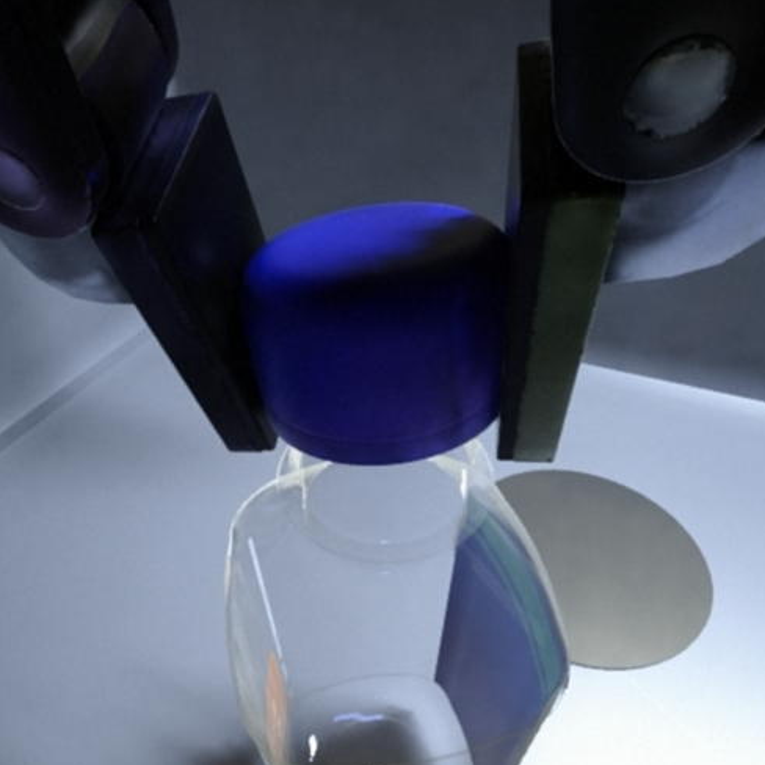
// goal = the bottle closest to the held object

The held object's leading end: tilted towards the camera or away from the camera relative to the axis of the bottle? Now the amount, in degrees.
Towards, 4°
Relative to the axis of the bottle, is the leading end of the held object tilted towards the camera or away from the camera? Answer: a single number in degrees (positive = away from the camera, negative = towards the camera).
-4
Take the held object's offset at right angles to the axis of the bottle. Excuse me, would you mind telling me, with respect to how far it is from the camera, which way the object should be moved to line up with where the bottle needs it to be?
Farther from the camera
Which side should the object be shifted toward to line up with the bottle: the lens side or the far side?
the far side
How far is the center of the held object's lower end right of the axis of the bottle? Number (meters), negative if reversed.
-0.0001
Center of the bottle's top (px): (383, 462)
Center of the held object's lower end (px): (383, 391)
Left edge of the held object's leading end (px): (268, 399)
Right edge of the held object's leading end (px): (506, 381)
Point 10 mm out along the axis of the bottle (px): (384, 410)
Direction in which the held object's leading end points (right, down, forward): [0.15, 0.75, 0.65]
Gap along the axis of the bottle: 0.0146 m
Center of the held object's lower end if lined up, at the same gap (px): (385, 383)
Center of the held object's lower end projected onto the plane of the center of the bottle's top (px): (382, 470)
